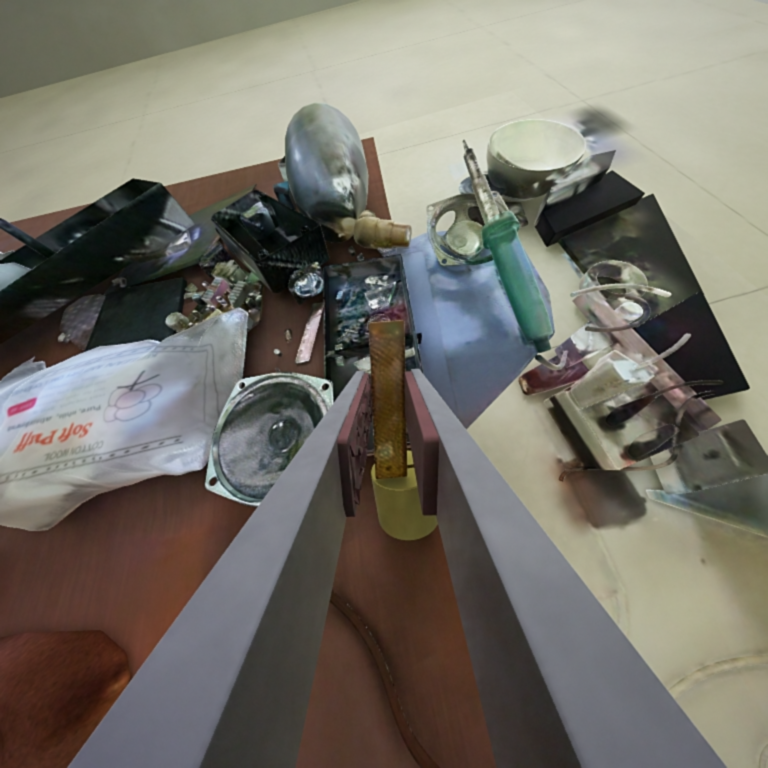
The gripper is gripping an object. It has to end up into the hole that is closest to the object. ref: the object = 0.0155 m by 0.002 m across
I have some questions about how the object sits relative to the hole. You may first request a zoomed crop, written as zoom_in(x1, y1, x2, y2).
zoom_in(310, 350, 480, 520)
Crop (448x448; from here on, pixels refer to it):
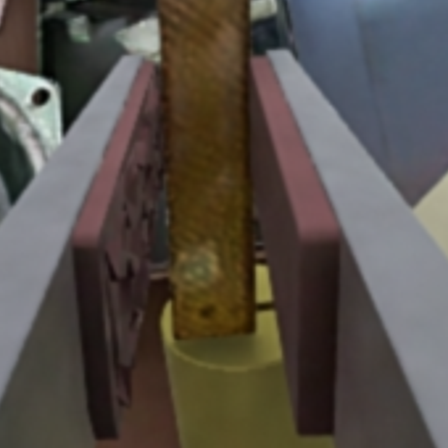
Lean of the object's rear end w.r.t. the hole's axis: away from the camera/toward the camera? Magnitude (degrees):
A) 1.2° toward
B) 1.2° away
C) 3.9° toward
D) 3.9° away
C
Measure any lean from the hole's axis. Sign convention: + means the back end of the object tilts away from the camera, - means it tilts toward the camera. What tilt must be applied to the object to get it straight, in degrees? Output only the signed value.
+3.9
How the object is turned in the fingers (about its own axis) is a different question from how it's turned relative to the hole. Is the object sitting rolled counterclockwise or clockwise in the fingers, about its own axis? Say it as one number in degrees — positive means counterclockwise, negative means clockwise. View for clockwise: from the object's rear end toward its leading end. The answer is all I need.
-0.3
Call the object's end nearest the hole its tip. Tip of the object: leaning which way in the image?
Left
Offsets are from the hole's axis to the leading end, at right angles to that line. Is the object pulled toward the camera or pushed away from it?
pulled
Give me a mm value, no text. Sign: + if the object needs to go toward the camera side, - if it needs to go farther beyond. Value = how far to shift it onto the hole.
-9
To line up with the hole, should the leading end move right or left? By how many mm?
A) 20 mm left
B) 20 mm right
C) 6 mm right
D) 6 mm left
C
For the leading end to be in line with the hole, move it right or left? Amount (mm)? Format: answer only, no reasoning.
Right, 6 mm
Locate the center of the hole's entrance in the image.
(244, 309)
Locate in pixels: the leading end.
(213, 337)
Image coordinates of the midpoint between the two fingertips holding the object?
(207, 114)
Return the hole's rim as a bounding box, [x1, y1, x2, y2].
[202, 299, 286, 318]
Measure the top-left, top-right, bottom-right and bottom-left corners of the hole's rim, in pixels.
(202, 309), (284, 299), (286, 308), (202, 318)
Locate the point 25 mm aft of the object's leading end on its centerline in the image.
(209, 215)
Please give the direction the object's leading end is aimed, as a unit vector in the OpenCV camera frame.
[0.04, 0.96, 0.29]
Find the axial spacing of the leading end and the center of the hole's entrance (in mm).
1 mm
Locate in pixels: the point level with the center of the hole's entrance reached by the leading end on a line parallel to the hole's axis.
(214, 342)
